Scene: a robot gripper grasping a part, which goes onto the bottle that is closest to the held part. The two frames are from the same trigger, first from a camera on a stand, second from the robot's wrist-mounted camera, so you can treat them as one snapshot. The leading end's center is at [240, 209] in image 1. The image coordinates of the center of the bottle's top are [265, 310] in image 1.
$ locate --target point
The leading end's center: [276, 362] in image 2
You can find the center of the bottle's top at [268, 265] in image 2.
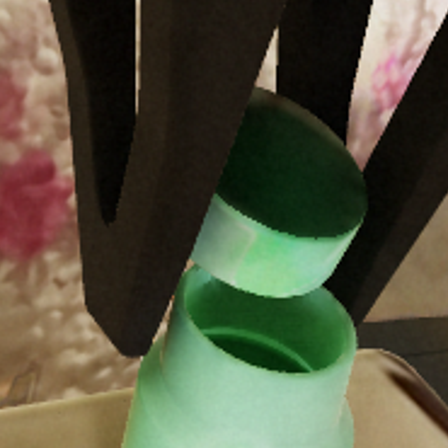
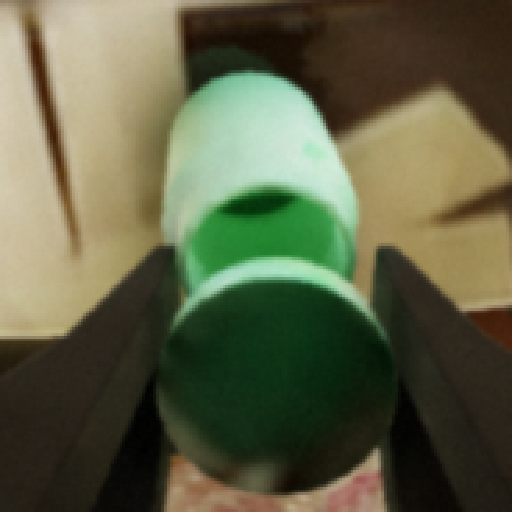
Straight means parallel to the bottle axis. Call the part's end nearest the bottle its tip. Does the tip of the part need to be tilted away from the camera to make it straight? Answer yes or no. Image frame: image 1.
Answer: no
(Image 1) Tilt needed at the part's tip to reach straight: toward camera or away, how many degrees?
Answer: Toward, 10°
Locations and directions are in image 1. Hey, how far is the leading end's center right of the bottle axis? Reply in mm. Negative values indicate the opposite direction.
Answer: -6
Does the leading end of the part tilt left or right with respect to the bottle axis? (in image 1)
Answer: Left
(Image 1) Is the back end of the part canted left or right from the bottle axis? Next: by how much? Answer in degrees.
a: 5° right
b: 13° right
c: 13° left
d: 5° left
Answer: b
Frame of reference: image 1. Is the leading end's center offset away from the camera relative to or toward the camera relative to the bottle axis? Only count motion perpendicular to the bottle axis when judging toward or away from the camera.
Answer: Away
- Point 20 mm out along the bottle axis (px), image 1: [297, 172]
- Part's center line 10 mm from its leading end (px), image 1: [268, 156]
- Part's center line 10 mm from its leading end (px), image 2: [276, 391]
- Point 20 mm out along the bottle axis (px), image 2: [283, 350]
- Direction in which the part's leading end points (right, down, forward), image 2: [-0.02, -0.02, 1.00]
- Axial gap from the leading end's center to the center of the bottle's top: 8 mm
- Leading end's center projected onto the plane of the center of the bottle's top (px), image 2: [270, 328]
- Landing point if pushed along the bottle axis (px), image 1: [228, 262]
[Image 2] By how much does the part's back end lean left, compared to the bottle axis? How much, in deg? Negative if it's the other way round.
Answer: 3
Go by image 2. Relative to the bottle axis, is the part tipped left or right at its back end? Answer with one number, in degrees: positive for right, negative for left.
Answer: -3
